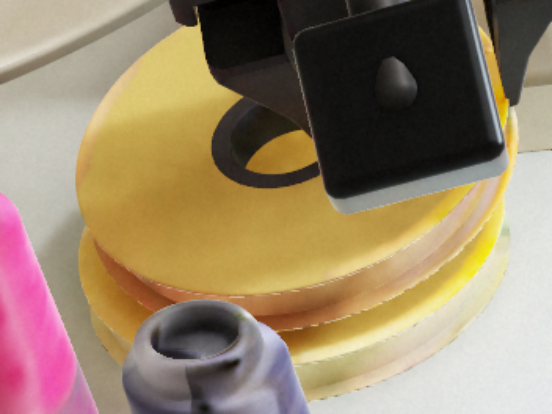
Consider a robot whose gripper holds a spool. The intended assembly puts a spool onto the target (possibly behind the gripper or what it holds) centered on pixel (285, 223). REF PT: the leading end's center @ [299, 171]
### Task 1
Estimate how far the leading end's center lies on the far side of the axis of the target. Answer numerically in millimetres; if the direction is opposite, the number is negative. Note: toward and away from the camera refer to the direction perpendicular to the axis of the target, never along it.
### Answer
3.5

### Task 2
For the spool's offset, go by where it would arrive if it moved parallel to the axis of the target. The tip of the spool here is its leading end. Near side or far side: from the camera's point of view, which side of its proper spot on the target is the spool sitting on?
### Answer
Far side

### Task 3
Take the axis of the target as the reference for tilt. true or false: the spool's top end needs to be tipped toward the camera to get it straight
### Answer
false

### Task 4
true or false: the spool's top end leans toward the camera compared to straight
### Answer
true

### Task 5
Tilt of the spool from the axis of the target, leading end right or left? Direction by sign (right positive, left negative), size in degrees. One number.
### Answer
4

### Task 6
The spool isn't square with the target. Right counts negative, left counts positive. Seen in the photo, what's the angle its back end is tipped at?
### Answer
4°

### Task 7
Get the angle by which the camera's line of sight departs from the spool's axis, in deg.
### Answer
47°

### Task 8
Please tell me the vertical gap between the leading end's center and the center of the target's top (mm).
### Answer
14.0 mm

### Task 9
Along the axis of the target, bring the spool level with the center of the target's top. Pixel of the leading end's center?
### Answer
[307, 210]

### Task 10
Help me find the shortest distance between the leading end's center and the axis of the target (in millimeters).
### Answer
7.8 mm
